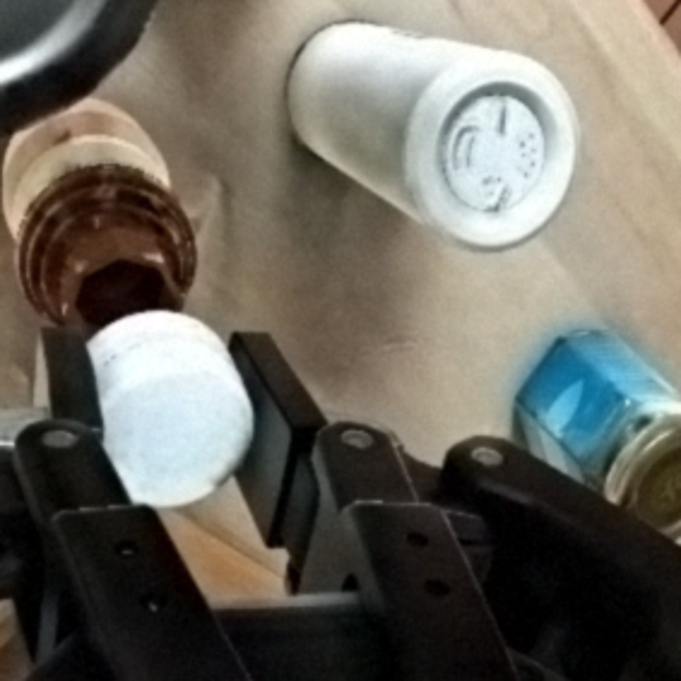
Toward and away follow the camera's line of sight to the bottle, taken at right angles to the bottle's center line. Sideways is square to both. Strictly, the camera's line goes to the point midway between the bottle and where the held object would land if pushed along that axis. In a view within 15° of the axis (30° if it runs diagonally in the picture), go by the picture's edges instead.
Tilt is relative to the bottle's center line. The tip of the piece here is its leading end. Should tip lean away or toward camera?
away
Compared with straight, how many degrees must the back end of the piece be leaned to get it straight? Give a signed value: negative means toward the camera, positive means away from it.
-5°
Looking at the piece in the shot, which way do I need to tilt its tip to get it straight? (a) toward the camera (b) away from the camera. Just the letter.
b
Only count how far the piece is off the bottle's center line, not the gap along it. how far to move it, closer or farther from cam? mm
closer, 5.2 mm
